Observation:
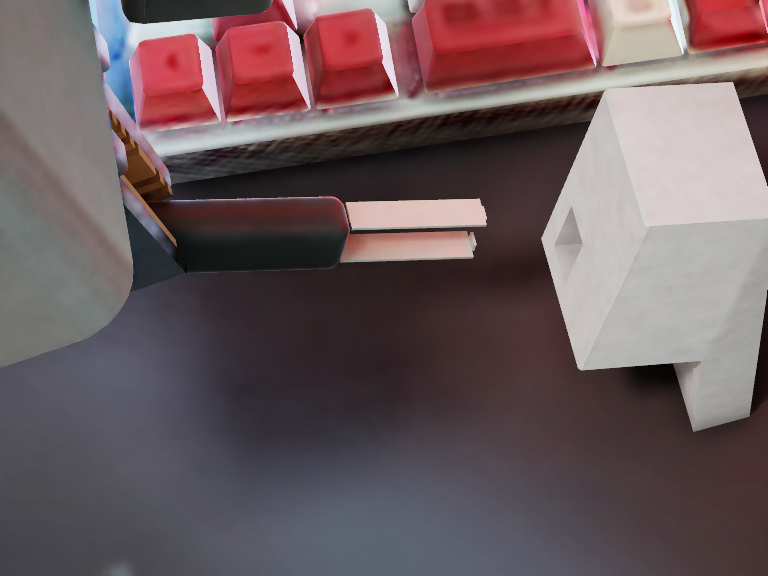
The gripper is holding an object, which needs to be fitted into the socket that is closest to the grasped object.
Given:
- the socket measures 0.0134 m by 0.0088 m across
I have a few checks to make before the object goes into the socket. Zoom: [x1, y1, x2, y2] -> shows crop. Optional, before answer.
[290, 30, 640, 380]
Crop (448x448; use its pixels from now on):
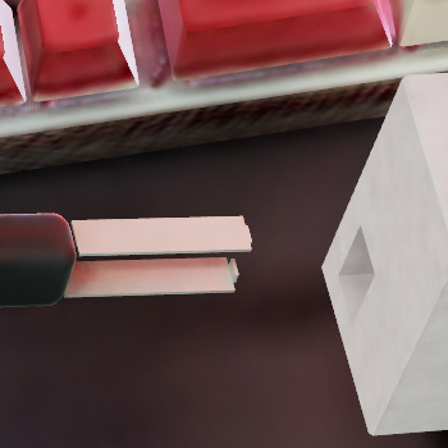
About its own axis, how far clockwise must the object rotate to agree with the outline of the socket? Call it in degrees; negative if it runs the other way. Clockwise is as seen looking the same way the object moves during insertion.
+2
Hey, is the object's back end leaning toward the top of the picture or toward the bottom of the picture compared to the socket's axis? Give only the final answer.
Up
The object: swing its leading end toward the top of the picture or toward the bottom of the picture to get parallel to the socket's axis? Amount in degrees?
2 deg up
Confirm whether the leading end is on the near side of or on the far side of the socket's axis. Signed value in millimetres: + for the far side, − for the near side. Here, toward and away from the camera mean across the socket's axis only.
+6
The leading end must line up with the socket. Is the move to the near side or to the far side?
Near side
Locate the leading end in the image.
[241, 254]
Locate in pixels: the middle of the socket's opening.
[356, 275]
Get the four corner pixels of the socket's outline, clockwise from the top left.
[360, 224], [375, 274], [352, 325], [337, 276]
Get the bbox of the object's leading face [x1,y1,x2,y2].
[228, 215, 255, 292]
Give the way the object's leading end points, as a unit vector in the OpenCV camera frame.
[0.96, -0.03, 0.29]
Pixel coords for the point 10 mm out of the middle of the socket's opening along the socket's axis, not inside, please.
[291, 279]
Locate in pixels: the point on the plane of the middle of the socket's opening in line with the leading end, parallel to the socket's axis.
[341, 247]
